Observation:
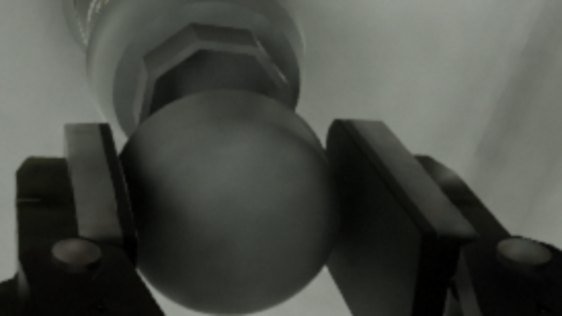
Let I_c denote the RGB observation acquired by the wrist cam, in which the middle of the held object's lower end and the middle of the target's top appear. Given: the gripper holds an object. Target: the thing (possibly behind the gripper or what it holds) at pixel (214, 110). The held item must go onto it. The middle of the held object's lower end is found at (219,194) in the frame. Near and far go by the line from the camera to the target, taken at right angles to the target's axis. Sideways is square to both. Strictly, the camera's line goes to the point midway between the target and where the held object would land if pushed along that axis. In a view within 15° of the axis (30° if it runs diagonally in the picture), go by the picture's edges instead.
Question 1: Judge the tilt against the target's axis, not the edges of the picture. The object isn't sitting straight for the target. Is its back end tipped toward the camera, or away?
Toward
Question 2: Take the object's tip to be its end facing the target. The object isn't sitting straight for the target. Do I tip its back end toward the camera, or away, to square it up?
Away
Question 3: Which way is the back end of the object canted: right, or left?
It's canted right.
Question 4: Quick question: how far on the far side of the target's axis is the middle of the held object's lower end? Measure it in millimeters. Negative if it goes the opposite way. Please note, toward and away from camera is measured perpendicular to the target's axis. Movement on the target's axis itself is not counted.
0.4
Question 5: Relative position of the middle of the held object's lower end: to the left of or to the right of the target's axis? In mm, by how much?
left, 3.6 mm
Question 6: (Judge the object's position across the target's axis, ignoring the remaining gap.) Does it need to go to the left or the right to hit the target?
right
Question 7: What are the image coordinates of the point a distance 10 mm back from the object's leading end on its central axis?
(233,223)
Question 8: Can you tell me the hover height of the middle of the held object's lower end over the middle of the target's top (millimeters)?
25.7 mm
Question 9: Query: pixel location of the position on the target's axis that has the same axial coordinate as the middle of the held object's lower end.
(243,183)
